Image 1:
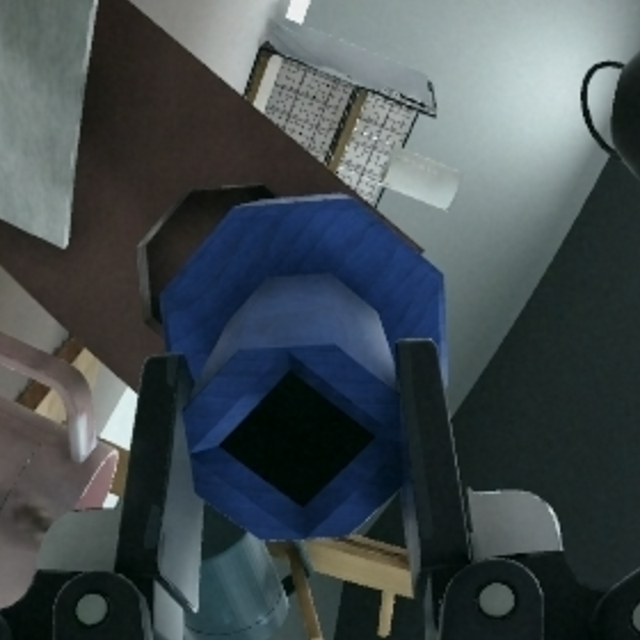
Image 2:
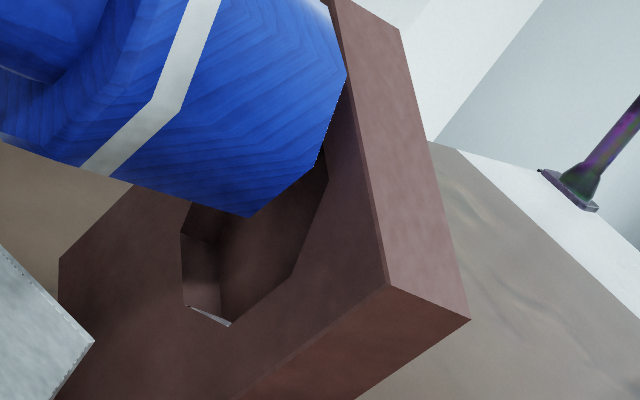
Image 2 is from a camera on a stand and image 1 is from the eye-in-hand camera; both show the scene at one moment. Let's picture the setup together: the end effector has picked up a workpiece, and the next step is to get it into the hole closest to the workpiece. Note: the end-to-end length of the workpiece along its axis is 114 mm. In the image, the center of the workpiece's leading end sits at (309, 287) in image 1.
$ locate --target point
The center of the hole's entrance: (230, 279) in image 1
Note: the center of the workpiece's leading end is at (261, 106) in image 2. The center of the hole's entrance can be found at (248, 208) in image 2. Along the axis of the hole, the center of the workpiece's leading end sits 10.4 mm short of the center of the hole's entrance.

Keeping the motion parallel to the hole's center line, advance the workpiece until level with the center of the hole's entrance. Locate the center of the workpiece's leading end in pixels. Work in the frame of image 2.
(291, 121)
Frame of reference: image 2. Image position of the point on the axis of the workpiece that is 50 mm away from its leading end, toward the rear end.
(108, 33)
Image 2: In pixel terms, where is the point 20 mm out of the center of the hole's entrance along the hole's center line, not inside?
(189, 182)
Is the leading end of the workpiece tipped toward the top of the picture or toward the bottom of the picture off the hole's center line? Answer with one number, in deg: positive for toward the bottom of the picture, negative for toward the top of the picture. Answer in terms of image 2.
-1
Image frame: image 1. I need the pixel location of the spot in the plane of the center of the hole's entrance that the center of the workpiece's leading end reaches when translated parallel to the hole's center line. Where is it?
(309, 284)
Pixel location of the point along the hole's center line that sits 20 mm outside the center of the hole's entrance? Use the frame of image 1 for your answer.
(223, 285)
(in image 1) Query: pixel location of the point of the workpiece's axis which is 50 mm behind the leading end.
(305, 332)
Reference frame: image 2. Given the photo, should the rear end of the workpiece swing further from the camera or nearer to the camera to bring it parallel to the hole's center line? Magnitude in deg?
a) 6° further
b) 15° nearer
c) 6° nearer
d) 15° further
a
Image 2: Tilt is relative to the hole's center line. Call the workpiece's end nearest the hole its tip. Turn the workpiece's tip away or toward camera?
toward
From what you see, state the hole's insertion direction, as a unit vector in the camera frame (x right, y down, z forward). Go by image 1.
[0.01, 0.08, 1.00]
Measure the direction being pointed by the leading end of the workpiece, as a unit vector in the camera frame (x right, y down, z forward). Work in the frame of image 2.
[0.70, 0.29, 0.65]
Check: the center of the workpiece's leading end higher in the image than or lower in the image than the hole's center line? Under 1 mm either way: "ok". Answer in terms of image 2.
Higher
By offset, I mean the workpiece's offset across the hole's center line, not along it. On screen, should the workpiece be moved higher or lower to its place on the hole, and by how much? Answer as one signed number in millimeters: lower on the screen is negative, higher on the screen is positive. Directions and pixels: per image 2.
-26.5 mm
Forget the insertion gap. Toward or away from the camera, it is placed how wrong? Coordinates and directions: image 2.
Too much toward the camera
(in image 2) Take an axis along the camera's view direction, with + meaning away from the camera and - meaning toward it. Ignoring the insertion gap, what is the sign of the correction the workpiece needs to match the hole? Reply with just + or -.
+
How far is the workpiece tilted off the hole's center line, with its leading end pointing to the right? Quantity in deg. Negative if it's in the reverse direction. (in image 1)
2
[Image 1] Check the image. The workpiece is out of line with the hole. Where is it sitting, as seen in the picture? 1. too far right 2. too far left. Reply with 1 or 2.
1
